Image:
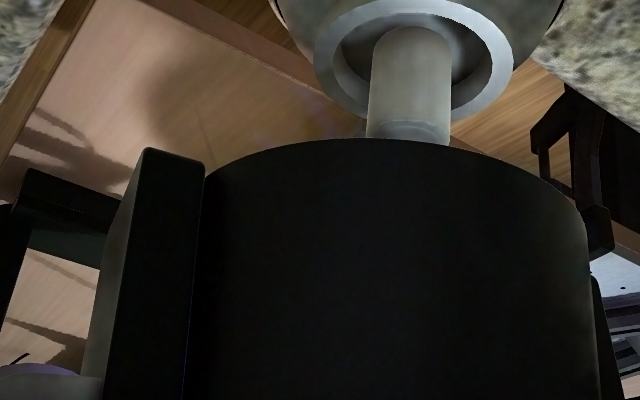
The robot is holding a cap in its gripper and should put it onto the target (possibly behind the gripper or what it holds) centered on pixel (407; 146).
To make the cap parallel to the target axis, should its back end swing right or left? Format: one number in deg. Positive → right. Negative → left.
-0.8
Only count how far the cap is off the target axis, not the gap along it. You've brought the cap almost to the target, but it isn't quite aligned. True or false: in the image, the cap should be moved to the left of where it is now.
False
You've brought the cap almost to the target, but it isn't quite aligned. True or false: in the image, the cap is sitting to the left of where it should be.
True
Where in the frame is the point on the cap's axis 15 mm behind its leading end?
[372, 356]
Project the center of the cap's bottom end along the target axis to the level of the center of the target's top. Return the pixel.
[386, 142]
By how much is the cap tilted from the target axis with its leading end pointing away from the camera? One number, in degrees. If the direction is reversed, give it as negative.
-0.9
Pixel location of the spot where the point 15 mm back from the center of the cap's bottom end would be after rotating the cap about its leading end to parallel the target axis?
[371, 355]
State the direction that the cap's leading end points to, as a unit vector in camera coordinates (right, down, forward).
[0.09, -0.87, 0.48]
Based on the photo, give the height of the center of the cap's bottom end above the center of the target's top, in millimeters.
16.2 mm
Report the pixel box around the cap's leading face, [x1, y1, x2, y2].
[183, 135, 584, 314]
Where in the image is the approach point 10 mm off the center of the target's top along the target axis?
[403, 207]
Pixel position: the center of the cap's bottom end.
[378, 245]
